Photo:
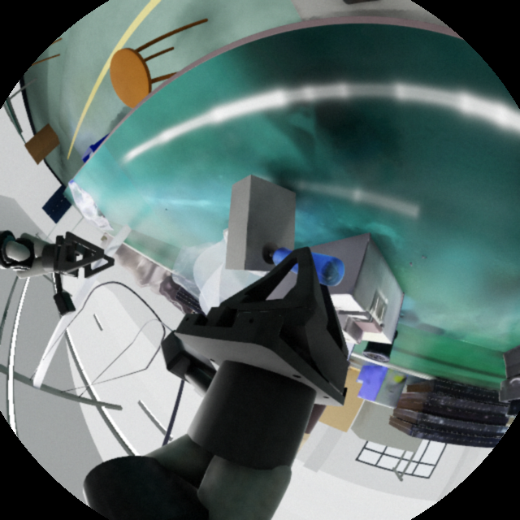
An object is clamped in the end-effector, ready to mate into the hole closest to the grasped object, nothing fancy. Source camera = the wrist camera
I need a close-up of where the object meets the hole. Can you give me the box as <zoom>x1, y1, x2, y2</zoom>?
<zoom>220, 200, 320, 300</zoom>
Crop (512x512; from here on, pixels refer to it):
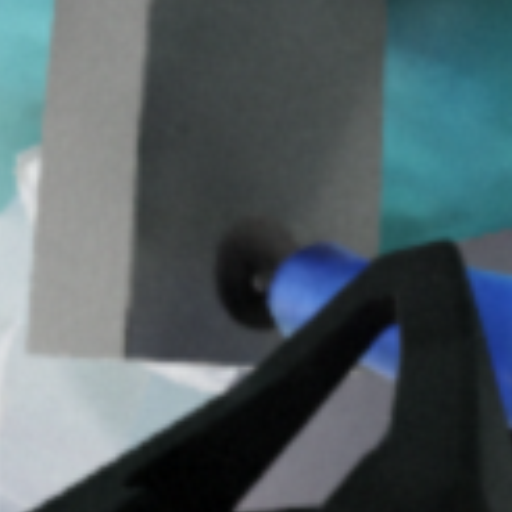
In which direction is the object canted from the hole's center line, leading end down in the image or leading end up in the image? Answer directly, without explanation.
Up
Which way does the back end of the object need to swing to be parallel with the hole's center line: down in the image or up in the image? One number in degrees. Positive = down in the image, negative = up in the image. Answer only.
-10
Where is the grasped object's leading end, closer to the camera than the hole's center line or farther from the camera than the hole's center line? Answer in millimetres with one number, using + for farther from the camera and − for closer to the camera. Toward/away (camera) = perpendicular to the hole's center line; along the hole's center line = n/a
-2.2
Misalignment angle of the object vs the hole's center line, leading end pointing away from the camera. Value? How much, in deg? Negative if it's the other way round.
10
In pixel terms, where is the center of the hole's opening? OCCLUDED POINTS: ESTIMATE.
(260, 271)
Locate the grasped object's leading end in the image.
(260, 280)
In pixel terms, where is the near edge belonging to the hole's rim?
(214, 274)
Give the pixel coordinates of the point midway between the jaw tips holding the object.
(449, 304)
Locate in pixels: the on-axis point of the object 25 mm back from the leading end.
(334, 300)
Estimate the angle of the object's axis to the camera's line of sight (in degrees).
34
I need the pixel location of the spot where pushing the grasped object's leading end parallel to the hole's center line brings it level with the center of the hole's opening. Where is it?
(252, 280)
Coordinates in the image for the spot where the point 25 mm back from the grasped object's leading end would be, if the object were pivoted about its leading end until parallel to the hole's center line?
(351, 276)
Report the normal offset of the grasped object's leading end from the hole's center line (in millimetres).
2.8
